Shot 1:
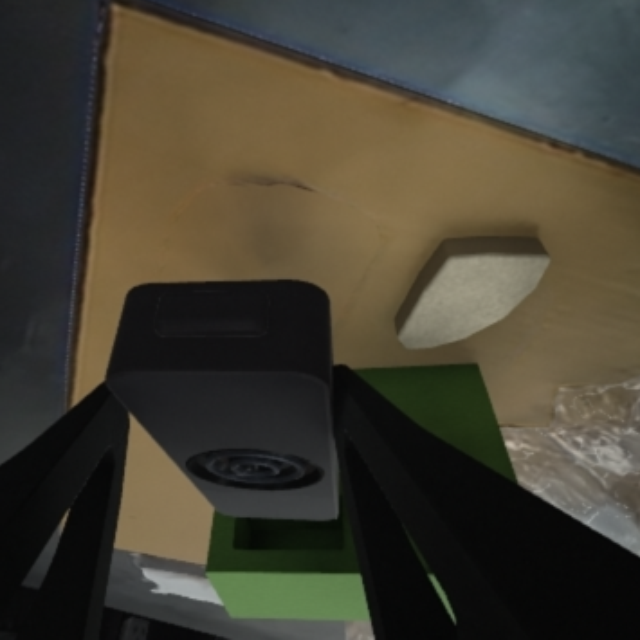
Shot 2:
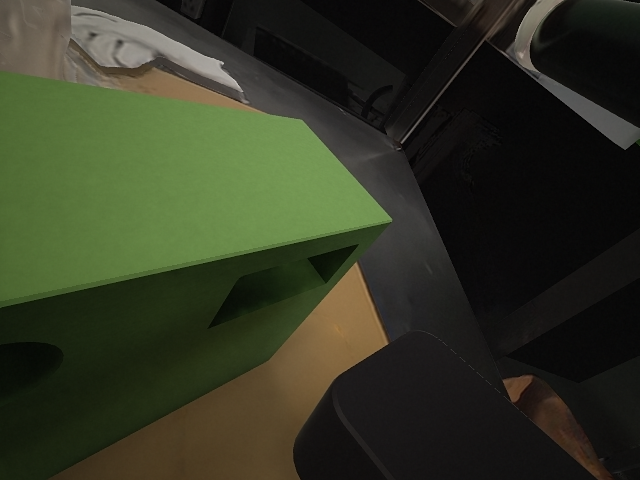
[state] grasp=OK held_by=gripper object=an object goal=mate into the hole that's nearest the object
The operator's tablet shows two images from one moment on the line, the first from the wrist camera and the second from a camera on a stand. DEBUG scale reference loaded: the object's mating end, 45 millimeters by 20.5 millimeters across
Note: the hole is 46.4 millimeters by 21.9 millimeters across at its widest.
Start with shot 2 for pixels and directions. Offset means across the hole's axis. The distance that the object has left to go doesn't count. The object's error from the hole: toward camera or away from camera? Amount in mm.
Toward camera, 1.6 mm.
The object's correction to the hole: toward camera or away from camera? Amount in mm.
Away from camera, 1.6 mm.
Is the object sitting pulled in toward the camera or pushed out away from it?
Pulled in toward the camera, 1.6 mm.
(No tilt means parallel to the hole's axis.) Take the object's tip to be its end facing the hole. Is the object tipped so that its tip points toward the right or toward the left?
Its tip points toward the left.
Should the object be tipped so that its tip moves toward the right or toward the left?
Its tip should move toward the right.
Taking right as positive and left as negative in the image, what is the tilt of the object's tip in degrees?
-8°
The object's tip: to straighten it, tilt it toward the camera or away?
Toward, by 11°.
